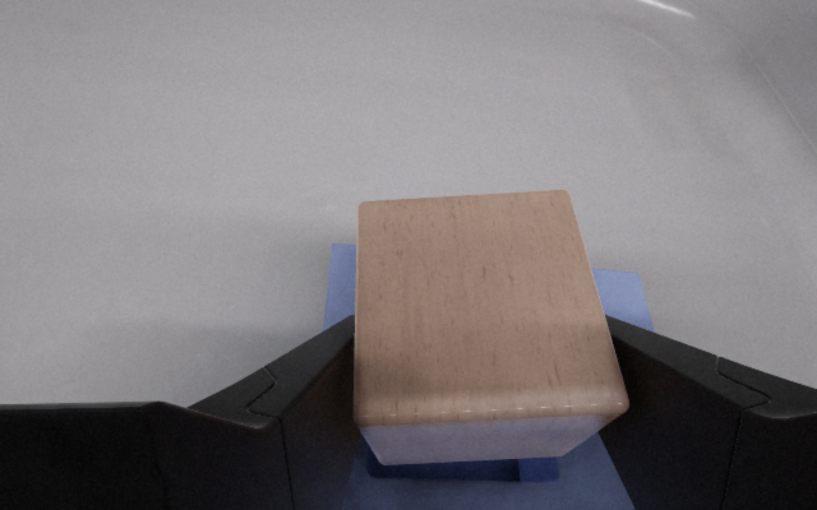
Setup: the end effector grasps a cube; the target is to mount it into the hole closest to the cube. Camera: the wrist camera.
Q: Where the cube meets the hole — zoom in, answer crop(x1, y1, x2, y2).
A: crop(280, 80, 710, 510)
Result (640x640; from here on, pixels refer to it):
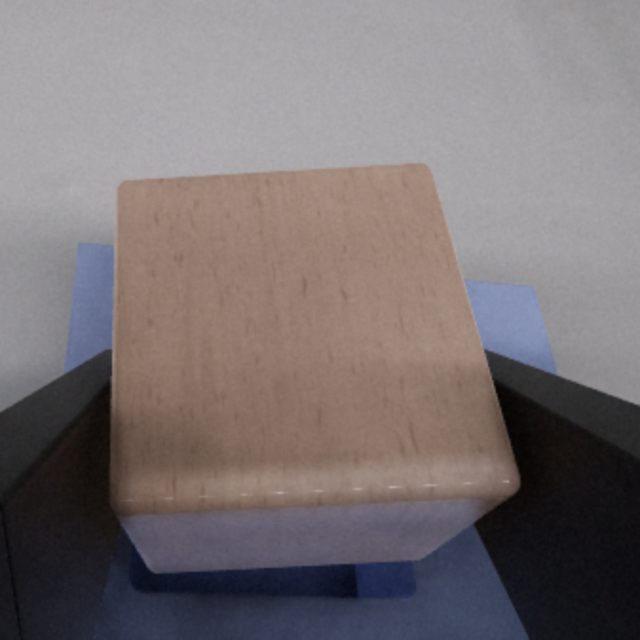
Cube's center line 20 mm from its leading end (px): (279, 386)
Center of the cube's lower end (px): (272, 428)
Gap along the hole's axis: 6.9 mm

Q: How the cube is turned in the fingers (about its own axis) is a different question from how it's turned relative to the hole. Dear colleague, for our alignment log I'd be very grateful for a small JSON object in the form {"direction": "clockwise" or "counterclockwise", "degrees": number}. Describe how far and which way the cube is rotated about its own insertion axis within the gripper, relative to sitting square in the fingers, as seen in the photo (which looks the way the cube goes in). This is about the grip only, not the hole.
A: {"direction": "counterclockwise", "degrees": 1.9}

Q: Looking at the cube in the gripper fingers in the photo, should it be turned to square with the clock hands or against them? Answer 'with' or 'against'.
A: with
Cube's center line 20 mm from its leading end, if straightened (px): (306, 389)
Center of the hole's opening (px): (270, 444)
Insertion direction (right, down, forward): [-0.17, 0.51, 0.85]

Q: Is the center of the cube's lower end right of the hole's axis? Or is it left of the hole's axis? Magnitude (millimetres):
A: 1.5 mm left
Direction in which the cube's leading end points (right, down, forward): [0.04, 0.53, 0.85]

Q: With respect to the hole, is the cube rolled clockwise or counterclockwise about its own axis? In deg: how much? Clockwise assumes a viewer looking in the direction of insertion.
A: 2.8° counterclockwise

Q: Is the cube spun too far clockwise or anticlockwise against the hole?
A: anticlockwise

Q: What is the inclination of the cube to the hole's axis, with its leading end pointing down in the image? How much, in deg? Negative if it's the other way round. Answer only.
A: 1.1
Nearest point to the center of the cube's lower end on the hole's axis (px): (280, 433)
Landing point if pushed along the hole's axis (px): (262, 440)
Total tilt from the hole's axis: 12.2°
